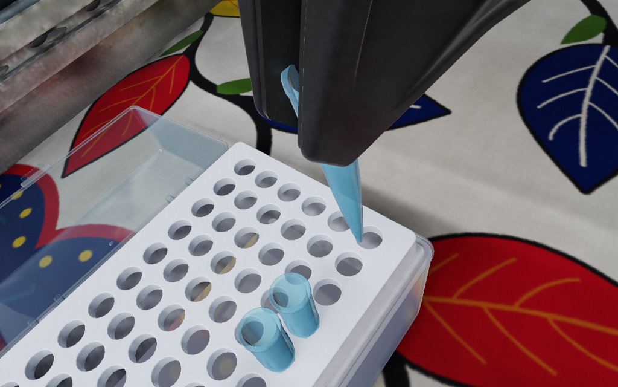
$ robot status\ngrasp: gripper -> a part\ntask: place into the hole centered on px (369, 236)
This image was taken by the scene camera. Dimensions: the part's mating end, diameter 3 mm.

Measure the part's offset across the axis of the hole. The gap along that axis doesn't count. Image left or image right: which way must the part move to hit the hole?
Image right
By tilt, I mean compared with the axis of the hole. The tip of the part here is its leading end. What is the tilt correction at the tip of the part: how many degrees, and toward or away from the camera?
12° toward the camera
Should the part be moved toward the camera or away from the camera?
away from the camera
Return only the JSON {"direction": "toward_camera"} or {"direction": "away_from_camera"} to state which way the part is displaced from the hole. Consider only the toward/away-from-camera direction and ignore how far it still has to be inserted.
{"direction": "toward_camera"}
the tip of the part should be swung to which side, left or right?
left
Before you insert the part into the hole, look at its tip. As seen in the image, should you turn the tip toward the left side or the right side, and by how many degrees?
The left side, 2 degrees
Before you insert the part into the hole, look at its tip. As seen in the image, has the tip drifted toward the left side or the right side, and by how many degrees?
The right side, 2 degrees
